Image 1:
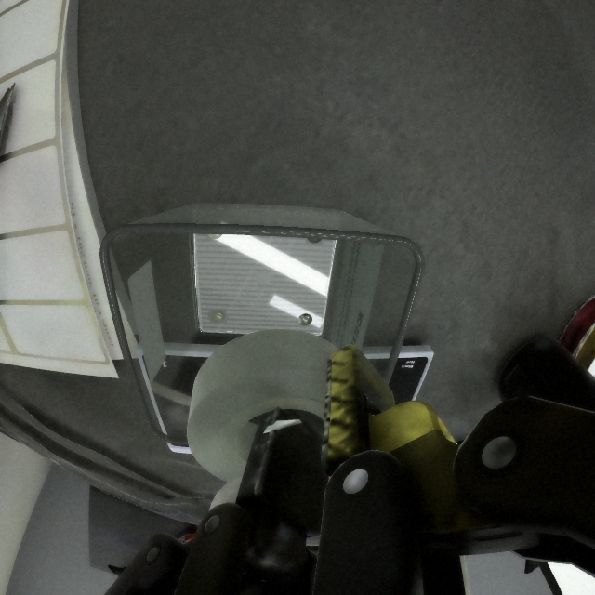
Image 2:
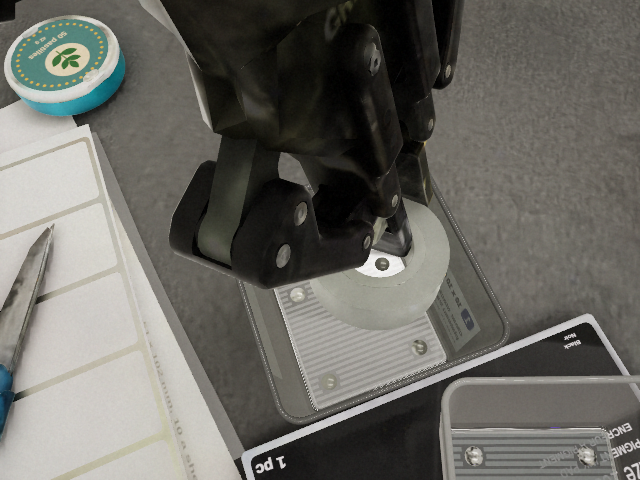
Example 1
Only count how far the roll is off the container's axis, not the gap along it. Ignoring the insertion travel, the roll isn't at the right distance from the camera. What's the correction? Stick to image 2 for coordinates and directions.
Move it farther from the camera.
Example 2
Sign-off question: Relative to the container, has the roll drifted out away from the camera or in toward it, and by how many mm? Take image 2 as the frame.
In toward the camera, 1 mm
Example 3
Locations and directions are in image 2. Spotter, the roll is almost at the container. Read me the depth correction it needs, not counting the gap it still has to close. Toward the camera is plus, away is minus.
-1 mm
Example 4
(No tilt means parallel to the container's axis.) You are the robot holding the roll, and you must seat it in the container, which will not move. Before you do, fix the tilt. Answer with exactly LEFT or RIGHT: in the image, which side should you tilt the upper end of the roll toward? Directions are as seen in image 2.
LEFT
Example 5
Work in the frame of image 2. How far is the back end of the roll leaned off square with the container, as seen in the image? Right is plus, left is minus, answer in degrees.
3°
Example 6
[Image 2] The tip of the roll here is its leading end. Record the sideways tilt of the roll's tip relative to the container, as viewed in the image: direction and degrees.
Left, 3°
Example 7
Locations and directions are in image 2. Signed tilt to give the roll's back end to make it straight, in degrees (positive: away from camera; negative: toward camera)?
-7°
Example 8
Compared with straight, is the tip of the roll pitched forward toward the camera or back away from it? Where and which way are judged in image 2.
The tip is pitched forward toward the camera.
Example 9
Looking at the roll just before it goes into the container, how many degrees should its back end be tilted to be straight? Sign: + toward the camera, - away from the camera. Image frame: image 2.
+7°
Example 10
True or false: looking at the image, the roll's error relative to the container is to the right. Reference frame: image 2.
True
